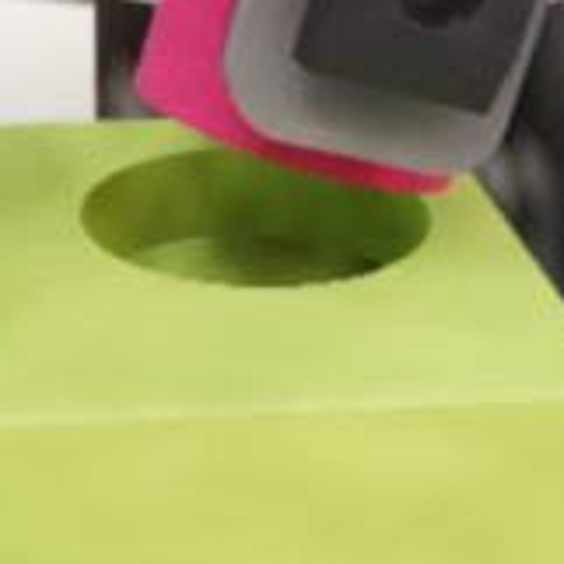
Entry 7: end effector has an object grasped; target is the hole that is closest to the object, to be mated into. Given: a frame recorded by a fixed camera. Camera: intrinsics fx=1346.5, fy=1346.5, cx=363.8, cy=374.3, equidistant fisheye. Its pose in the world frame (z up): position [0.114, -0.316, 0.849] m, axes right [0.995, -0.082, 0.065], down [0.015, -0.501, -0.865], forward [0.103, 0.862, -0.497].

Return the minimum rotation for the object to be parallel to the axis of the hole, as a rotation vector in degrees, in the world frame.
[7, -15, 0]
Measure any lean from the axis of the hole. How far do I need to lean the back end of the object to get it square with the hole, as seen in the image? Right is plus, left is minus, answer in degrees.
-15°
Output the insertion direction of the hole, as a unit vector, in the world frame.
[0.00, 0.00, -1.00]
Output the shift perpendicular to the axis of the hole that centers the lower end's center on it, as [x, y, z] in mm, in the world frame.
[-3.3, -3.7, 0.0]
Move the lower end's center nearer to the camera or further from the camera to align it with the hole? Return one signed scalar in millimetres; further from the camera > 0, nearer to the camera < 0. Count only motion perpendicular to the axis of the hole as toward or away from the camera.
-3.8
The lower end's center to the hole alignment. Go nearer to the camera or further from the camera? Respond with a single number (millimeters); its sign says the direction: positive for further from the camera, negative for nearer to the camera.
-3.8
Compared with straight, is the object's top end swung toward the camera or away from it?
The top end is swung away from the camera.
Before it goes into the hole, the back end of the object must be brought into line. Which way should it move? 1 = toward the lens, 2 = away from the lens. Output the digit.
1
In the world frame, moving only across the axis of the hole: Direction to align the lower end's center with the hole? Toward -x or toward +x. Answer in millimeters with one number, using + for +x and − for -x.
-3.3
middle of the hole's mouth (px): [255, 209]
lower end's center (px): [294, 129]
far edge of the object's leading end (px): [288, 96]
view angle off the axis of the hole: 67°
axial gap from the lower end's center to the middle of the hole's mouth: 6.5 mm
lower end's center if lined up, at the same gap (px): [257, 142]
